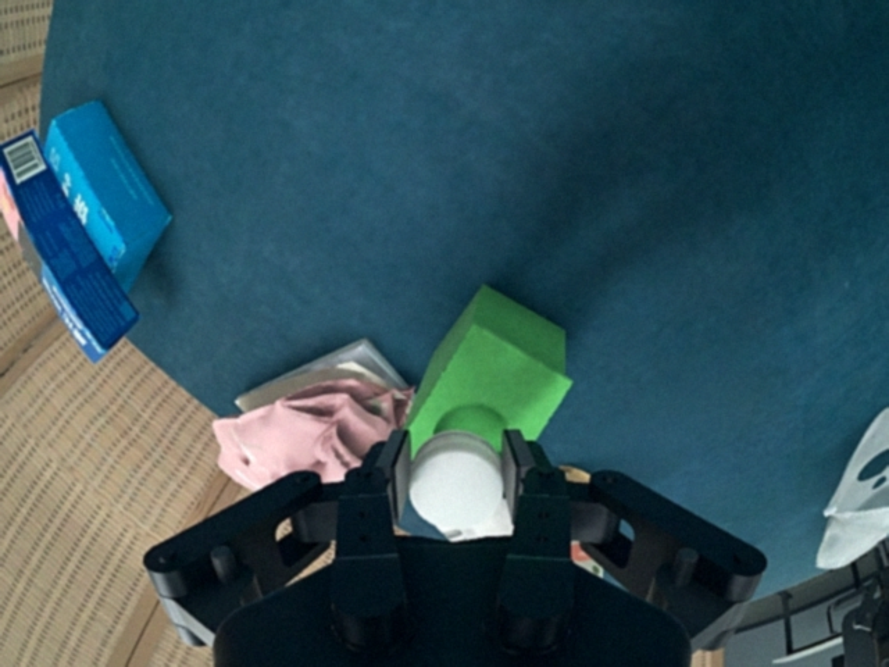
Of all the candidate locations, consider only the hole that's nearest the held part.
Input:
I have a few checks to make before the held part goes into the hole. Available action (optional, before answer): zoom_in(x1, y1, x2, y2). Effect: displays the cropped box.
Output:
zoom_in(320, 370, 540, 590)
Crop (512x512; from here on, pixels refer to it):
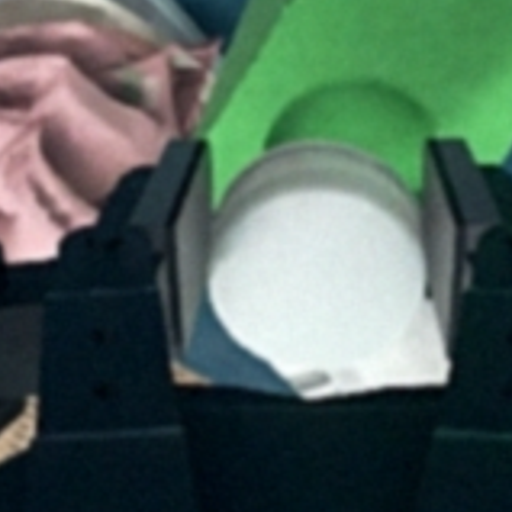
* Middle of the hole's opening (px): [353, 163]
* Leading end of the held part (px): [317, 235]
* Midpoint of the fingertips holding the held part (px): [316, 205]
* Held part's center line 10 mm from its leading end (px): [317, 260]
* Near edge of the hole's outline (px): [348, 76]
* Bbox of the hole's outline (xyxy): [261, 76, 443, 244]
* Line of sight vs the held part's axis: 26°
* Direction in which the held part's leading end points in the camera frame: [0.03, -0.09, 1.00]
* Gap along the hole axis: 31 mm
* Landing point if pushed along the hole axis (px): [317, 172]
